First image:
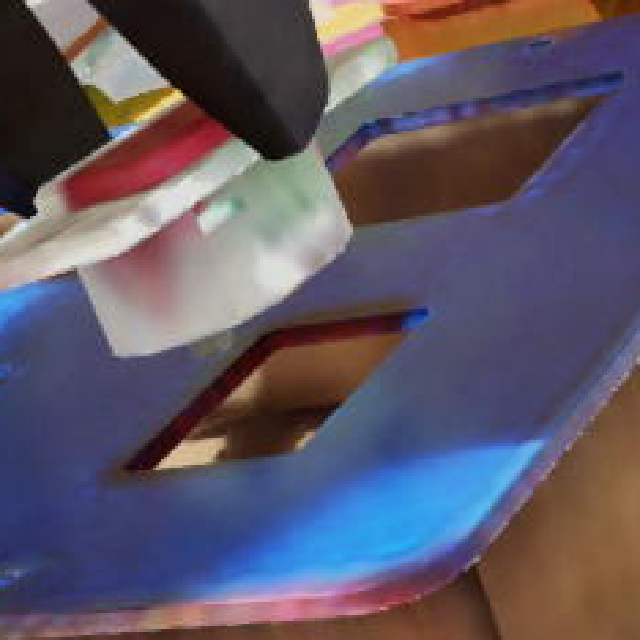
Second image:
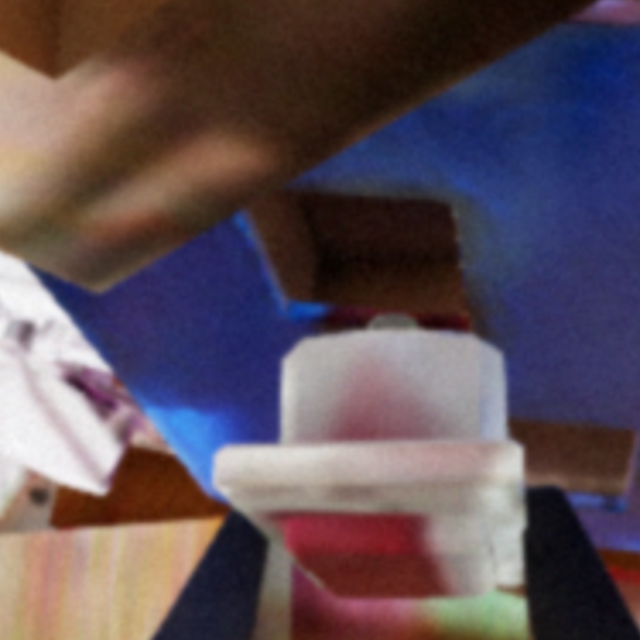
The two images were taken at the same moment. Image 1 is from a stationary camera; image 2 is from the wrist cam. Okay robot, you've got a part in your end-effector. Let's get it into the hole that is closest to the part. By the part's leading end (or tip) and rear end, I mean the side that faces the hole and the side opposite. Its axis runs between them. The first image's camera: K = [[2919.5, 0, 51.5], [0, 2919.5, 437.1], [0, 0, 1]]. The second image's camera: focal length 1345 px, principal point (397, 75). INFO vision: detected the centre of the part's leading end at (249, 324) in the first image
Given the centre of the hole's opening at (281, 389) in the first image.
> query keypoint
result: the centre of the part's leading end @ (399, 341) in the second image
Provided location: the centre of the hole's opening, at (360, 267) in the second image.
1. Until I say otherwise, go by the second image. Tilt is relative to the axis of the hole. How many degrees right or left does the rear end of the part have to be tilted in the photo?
7.1° left.
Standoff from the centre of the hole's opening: 5.6 mm
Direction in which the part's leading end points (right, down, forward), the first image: [0.41, 0.89, 0.19]
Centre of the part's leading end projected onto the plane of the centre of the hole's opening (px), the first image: (267, 374)
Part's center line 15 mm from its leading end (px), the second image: (400, 500)
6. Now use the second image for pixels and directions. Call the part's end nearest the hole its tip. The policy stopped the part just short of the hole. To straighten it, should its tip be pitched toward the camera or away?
Its tip should be pitched away from the camera.
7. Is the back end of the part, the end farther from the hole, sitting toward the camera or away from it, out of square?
Away from it
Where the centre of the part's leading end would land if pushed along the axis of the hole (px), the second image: (405, 287)
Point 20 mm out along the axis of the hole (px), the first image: (214, 203)
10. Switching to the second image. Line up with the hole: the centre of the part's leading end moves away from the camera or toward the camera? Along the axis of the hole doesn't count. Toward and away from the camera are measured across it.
Toward
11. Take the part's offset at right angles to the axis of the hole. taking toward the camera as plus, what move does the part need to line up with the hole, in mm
+3.9 mm
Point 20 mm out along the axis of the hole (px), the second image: (332, 474)
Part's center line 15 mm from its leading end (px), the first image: (189, 187)
